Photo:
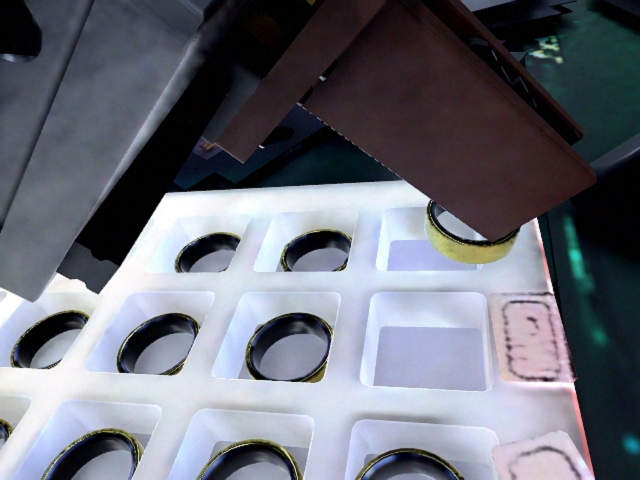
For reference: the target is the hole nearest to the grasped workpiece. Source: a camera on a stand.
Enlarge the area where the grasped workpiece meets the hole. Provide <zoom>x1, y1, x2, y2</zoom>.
<zoom>330, 120, 640, 430</zoom>
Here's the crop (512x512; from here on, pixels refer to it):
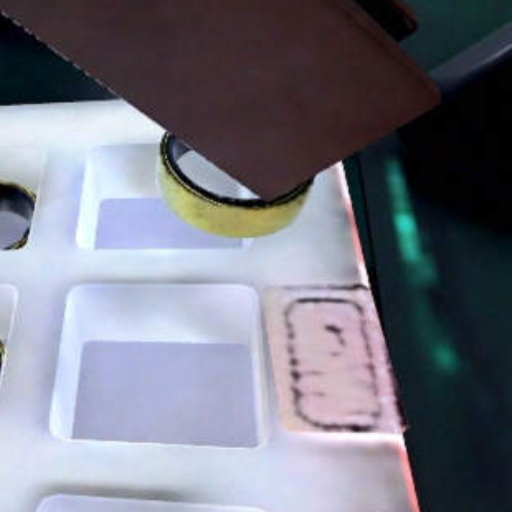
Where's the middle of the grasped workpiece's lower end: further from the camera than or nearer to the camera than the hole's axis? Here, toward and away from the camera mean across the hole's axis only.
nearer
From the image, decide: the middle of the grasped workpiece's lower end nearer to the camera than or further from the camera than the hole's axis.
nearer
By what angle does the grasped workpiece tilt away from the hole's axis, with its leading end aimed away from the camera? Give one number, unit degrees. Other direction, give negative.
5
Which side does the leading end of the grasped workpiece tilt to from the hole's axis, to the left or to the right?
left
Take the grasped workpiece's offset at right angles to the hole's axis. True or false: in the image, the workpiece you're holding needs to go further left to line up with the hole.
True
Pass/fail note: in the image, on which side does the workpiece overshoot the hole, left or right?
Right
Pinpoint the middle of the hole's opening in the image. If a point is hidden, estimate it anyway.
(163, 192)
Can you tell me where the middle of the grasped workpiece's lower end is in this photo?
(229, 185)
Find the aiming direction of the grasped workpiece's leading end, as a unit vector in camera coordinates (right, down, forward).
[0.05, 0.70, 0.71]
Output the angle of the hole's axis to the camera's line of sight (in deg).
50°
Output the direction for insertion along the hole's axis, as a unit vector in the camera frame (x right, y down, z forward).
[0.18, 0.76, 0.62]
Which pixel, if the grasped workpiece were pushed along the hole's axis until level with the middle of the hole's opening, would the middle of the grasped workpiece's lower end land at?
(229, 208)
